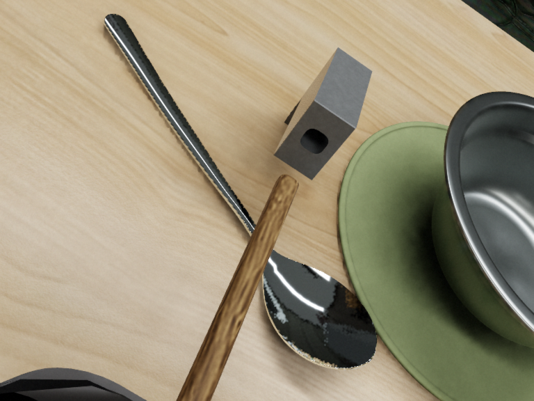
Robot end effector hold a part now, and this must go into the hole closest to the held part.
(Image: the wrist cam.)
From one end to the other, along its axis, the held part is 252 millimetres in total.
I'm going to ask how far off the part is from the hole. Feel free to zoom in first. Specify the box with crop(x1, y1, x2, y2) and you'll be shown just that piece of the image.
crop(220, 100, 350, 230)
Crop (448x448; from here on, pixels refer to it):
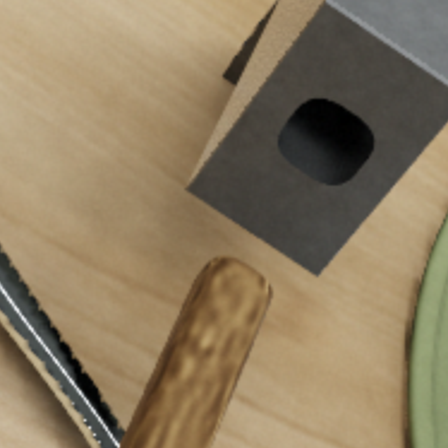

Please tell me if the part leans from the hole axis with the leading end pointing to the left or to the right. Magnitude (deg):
0°

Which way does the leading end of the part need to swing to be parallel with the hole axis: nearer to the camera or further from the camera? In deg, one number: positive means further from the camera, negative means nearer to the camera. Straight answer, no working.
0

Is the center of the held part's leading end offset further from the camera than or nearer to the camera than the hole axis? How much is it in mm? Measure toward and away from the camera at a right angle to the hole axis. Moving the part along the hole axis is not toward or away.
3.3 mm further

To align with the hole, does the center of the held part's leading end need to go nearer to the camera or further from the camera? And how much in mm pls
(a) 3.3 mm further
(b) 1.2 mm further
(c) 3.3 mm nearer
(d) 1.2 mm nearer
c
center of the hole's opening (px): [325, 142]
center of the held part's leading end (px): [233, 287]
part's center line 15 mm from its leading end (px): [194, 378]
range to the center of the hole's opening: 19.6 cm
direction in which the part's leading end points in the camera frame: [0.27, -0.57, 0.77]
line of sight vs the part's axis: 37°
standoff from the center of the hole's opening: 25.7 mm
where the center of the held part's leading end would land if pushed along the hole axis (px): [289, 155]
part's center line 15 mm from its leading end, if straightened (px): [194, 379]
